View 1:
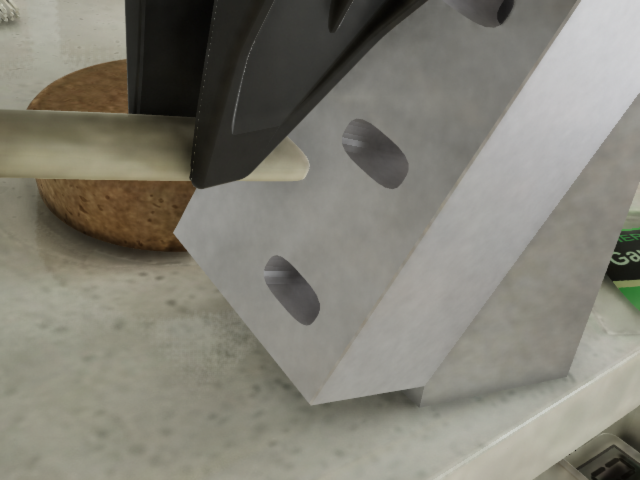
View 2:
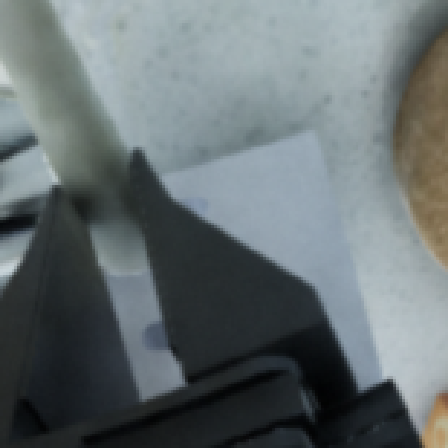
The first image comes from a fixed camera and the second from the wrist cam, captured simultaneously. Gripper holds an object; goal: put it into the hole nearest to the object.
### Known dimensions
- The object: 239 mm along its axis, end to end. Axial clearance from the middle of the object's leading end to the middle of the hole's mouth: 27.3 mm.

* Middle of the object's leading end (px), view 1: [289, 151]
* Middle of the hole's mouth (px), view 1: [374, 153]
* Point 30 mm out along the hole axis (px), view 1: [285, 135]
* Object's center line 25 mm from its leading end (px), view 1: [191, 148]
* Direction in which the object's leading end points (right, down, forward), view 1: [0.71, -0.05, 0.70]
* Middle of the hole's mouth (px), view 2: [181, 330]
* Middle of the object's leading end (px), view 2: [144, 265]
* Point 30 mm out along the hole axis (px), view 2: [143, 268]
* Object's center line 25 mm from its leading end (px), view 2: [106, 193]
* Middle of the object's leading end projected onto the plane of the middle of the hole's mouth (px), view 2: [178, 321]
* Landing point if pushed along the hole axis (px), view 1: [369, 165]
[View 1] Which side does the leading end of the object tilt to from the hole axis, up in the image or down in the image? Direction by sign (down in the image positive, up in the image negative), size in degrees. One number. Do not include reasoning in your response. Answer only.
-6
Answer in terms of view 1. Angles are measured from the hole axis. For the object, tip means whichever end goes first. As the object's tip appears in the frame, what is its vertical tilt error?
Tip tilted up
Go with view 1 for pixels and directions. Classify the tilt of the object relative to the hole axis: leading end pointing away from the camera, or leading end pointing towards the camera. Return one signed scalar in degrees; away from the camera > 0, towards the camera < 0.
-3
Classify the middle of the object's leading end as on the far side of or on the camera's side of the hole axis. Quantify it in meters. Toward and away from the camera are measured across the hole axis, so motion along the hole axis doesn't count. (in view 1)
0.0007 m to the far side
